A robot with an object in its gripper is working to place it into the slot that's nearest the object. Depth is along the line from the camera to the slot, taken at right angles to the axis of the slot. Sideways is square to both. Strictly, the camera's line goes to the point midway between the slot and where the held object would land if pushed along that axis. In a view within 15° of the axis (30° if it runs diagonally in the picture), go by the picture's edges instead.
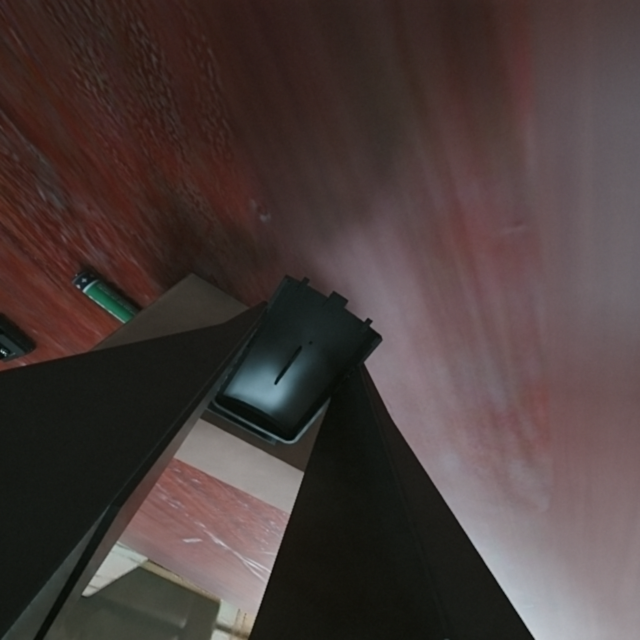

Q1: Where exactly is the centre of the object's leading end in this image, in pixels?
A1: [253, 418]
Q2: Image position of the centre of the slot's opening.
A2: [232, 407]
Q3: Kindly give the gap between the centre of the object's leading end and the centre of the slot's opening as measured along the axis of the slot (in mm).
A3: 3
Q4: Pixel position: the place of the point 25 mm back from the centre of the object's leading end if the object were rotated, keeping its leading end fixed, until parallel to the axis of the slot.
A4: [281, 385]
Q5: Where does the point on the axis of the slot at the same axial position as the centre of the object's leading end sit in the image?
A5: [235, 403]
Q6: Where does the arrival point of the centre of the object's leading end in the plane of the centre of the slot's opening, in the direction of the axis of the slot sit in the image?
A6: [249, 422]
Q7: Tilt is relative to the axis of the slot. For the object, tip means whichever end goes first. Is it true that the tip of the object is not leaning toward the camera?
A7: No
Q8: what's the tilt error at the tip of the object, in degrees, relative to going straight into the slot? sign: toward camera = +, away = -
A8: +14°
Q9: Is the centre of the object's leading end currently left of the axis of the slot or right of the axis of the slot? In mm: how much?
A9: 9 mm right
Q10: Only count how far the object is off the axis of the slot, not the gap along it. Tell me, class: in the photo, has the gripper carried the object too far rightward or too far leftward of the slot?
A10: It has carried it too far rightward.
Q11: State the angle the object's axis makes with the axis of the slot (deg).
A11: 14
